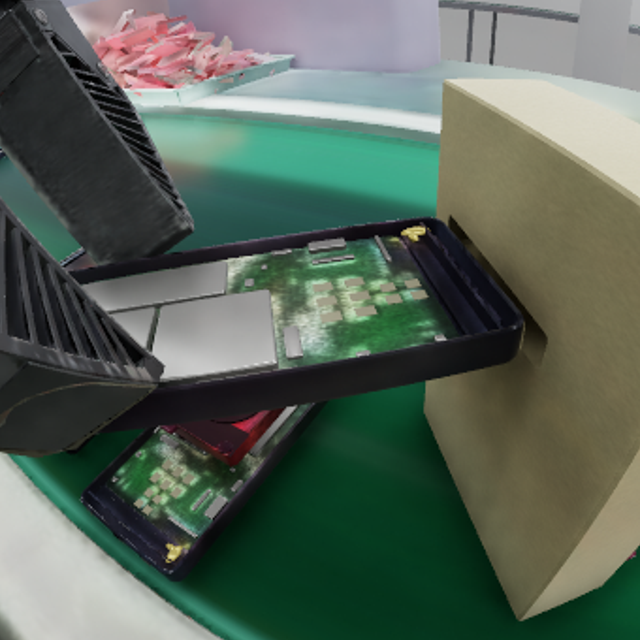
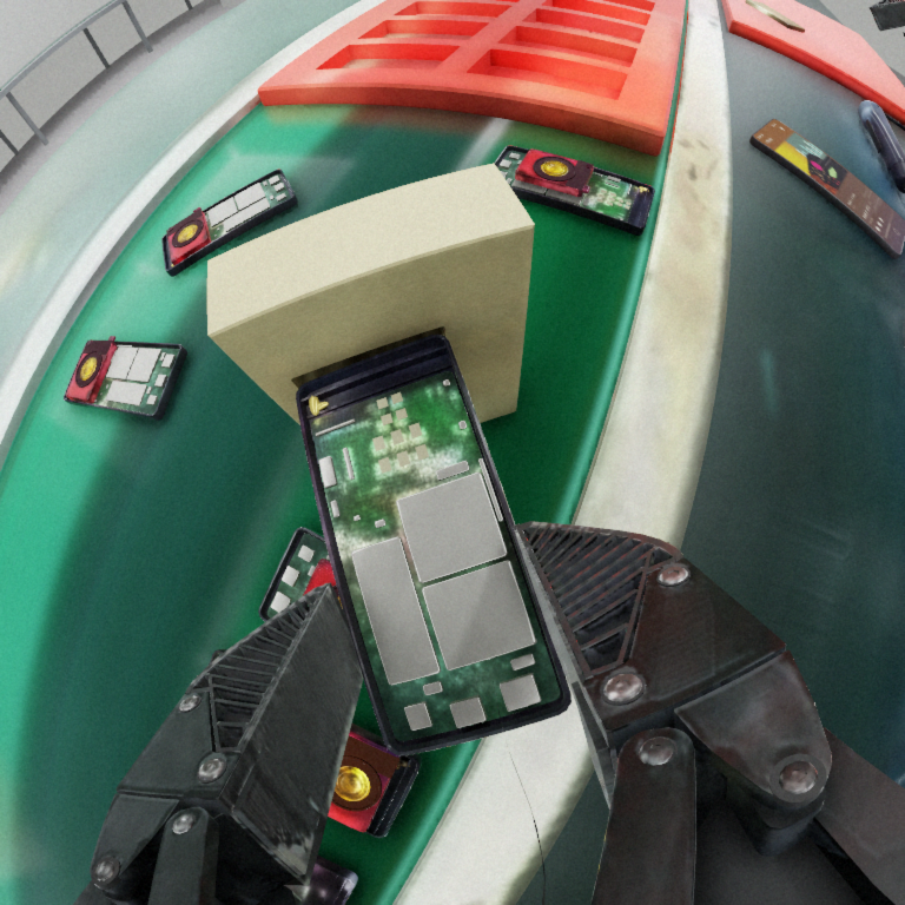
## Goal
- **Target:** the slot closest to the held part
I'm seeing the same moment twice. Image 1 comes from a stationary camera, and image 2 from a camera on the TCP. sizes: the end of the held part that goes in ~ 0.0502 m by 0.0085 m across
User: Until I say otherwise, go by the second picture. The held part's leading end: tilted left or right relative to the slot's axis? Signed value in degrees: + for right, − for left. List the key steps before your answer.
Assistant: Leading end at (370, 363)
50 mm back along its center line: (414, 518)
If it were straight, that would be at (415, 518)
The difference has a component of 0.3 px left
At about 3.71 px/mm, that's 0.3 / 3.71 = 0.1 mm
Its rear end leans asin(0.1 / 50) = 0° that way
Final answer: 0
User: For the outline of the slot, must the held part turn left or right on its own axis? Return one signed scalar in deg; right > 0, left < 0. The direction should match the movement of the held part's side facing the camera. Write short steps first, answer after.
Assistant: Across its leading end, its midline runs from (302, 390) to (443, 337)
Matched to the slot, that would run from (300, 388) to (443, 339)
So it's rolled about 3° left
Final answer: +3
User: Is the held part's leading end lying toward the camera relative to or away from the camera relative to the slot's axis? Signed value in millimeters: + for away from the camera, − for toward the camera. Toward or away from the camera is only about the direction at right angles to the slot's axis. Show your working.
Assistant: The second picture: leading end at (370, 363), slot at (369, 359)
The first picture: leading end at (476, 275), slot at (488, 281)
Let g be the gap along the axis, d the offset away from the second picture's camera, and s the offset to the right in the second picture
s ≈ 0.0 mm
In the second picture it looks 1.5 mm out along the axis: 0.84 g + 0.54 d = 1.5
In the first picture it looks -1.7 mm across the axis (down is positive): 0.72 d + 0.69 s = -1.7
Solving: g = 3.3 mm, d = -2.4 mm
Final answer: -2.4
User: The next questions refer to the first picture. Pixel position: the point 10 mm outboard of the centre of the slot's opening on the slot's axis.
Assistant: (447, 288)
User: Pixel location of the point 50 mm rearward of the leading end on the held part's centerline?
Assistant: (244, 313)
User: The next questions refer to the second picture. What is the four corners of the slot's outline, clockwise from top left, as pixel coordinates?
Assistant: (290, 379), (444, 325), (447, 341), (301, 391)
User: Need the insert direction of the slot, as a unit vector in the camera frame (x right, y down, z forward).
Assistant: [-0.30, -0.90, 0.32]
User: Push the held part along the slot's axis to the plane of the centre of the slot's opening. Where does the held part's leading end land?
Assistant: (368, 355)
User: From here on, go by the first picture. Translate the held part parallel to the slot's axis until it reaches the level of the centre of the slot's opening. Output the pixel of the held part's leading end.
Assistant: (490, 273)
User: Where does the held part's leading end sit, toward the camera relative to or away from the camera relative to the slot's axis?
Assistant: Toward
